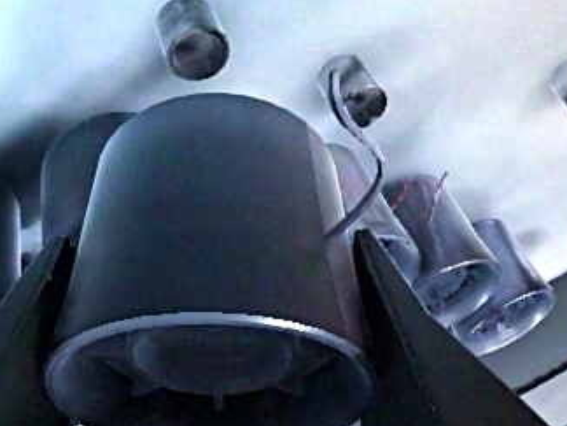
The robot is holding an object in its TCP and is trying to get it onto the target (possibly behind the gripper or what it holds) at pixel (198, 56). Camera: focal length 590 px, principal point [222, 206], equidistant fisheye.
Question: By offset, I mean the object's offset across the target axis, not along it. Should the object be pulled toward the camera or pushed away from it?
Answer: pulled

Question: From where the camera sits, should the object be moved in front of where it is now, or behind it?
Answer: in front

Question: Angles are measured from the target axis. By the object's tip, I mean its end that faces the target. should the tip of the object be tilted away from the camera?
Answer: no

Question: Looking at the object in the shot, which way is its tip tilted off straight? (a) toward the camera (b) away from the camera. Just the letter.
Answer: b

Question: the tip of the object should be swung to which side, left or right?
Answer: left

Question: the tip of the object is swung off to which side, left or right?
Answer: right

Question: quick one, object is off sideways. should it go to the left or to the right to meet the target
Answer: to the right

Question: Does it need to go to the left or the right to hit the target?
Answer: right
